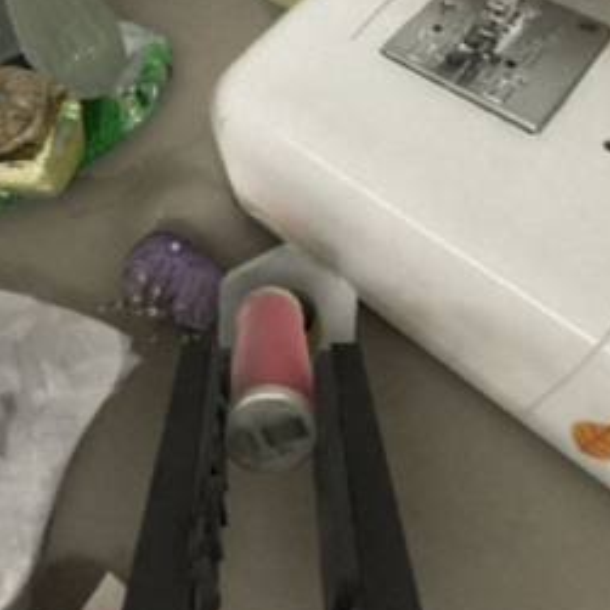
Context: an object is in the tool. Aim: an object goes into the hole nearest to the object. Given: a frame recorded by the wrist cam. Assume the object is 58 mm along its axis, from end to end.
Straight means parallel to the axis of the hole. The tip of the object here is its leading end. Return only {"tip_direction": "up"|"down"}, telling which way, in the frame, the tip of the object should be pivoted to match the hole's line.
{"tip_direction": "down"}

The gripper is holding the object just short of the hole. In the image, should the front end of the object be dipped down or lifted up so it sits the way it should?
down

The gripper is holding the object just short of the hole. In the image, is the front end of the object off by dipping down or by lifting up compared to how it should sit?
up

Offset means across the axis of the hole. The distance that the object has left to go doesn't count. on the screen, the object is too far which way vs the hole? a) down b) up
b

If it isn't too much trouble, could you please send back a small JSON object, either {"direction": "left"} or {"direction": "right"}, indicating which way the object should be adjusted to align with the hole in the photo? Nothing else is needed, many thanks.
{"direction": "right"}

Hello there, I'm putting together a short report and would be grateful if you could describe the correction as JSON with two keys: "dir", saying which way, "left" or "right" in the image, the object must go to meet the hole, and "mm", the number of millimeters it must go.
{"dir": "right", "mm": 6}

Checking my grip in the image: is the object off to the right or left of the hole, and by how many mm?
Left, 6 mm
